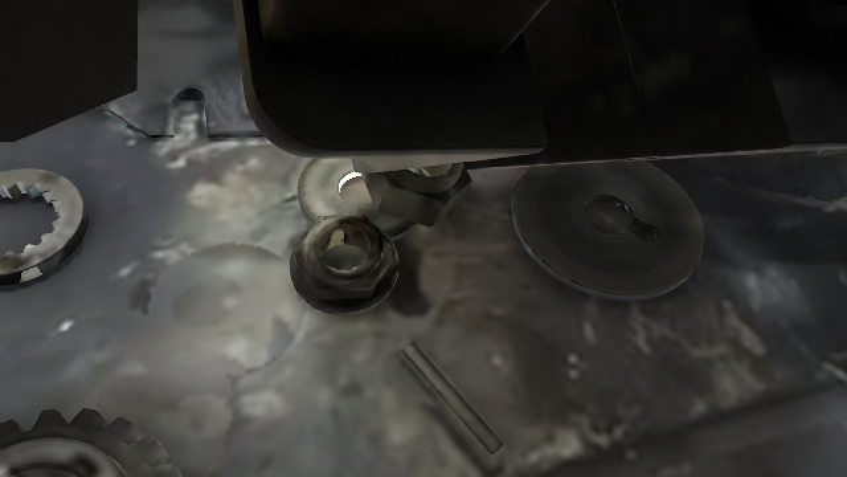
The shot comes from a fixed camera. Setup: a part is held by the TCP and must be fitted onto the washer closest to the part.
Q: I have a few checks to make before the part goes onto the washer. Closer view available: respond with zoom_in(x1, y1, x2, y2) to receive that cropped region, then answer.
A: zoom_in(230, 60, 600, 430)
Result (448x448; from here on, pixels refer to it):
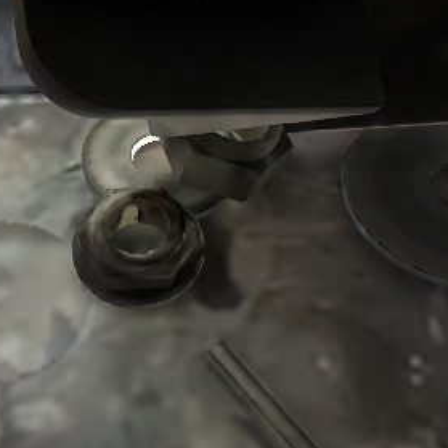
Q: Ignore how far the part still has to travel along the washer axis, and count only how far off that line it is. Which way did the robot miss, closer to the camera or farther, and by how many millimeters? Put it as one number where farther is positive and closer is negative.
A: -2.8 mm
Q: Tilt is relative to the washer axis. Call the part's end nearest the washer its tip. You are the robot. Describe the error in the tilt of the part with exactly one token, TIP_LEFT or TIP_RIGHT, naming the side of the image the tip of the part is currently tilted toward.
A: TIP_LEFT
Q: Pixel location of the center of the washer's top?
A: (162, 155)
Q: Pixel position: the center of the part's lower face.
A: (219, 150)
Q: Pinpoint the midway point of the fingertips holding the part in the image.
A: (213, 113)
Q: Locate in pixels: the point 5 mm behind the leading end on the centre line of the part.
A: (227, 132)
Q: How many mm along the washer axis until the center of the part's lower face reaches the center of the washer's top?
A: 5.3 mm
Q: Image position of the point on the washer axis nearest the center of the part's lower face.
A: (162, 135)
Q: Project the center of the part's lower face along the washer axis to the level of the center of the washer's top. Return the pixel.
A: (216, 170)
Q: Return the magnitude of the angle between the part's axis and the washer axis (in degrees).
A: 12
